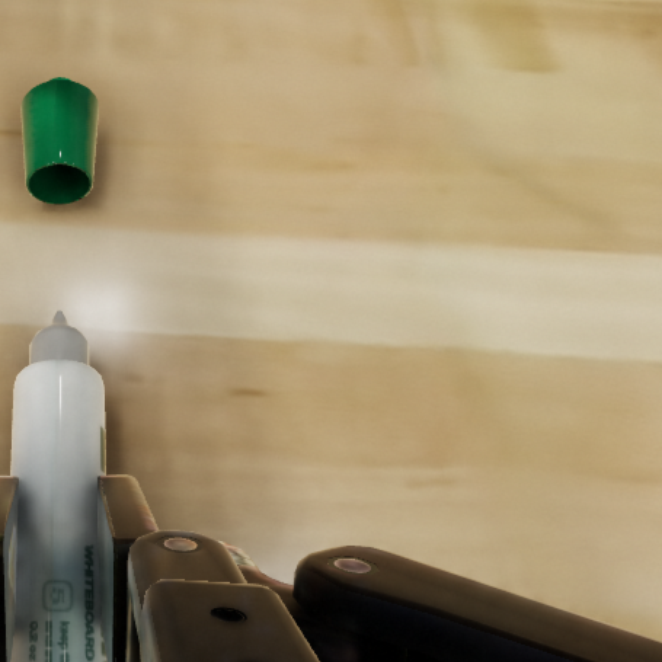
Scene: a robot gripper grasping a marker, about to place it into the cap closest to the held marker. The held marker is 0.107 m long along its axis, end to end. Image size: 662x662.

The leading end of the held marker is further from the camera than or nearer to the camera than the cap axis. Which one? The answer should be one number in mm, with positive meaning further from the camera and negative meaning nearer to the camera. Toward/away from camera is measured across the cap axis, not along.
-2.0
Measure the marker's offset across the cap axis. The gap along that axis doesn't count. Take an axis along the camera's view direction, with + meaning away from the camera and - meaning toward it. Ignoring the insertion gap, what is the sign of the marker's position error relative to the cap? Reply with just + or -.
-
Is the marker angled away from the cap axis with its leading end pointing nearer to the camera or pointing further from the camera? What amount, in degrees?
3° further
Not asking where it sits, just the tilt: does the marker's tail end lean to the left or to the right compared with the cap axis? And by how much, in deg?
0°
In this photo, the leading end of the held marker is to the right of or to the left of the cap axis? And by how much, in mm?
0.3 mm right
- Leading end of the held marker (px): (59, 311)
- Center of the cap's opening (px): (59, 184)
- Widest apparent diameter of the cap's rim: 61 px
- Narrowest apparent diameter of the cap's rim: 39 px
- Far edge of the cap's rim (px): (59, 203)
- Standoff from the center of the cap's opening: 33.3 mm
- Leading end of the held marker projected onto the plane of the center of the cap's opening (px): (60, 178)
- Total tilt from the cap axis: 3°
